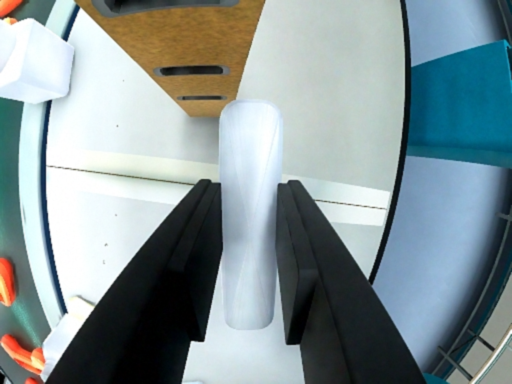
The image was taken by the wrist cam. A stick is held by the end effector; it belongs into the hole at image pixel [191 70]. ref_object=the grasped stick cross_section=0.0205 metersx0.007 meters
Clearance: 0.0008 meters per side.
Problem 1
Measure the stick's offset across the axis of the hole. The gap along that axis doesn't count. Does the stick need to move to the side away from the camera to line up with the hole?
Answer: Yes

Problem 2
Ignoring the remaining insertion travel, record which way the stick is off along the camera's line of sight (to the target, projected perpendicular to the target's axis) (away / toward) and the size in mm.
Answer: Toward, 3.9 mm

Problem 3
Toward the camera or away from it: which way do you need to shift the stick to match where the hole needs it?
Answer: Away

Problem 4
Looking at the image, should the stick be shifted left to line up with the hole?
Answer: Yes

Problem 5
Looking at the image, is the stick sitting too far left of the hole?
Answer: No
